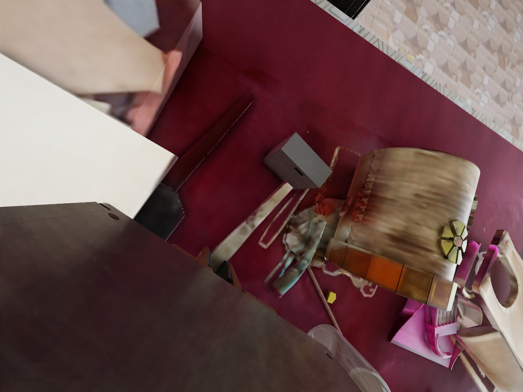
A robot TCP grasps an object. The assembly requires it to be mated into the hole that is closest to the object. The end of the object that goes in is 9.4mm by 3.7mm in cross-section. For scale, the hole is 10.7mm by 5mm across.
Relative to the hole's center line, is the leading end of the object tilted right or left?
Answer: right

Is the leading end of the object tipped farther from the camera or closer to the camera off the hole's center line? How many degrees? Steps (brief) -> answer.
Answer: If it were straight, the object would be seen about 72° from end-on
It's seen about 86° from end-on
Its back end leans 86 - 72 = 14° farther from the camera, so its leading end points closer to the camera
Final answer: closer, 14°
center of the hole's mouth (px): (298, 171)
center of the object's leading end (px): (289, 184)
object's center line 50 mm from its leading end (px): (249, 225)
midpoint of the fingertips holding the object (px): (209, 268)
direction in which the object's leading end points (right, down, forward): [0.68, -0.73, -0.08]
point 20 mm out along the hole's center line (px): (285, 187)
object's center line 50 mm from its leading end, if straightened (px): (251, 229)
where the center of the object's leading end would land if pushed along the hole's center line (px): (302, 168)
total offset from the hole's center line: 10.5 mm
